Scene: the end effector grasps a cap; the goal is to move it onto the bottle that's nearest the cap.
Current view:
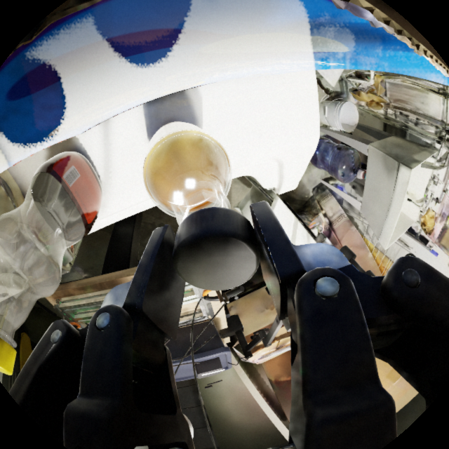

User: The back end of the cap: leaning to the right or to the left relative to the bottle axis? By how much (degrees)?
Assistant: 15° left

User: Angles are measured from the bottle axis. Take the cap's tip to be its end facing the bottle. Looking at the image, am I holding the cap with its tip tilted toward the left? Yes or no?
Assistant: No

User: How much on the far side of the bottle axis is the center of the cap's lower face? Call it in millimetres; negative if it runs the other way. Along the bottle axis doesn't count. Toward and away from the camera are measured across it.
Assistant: -2.9

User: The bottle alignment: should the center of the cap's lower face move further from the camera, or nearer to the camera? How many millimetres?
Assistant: 2.9 mm further

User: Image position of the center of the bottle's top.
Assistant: (207, 222)

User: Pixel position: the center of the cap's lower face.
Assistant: (215, 241)

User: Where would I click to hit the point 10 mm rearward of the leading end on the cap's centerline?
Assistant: (216, 260)

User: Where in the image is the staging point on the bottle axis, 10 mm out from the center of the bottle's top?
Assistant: (212, 235)

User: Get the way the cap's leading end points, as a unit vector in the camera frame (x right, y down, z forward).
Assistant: [-0.04, -0.58, 0.81]

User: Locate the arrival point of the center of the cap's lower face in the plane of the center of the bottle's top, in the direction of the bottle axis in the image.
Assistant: (205, 217)
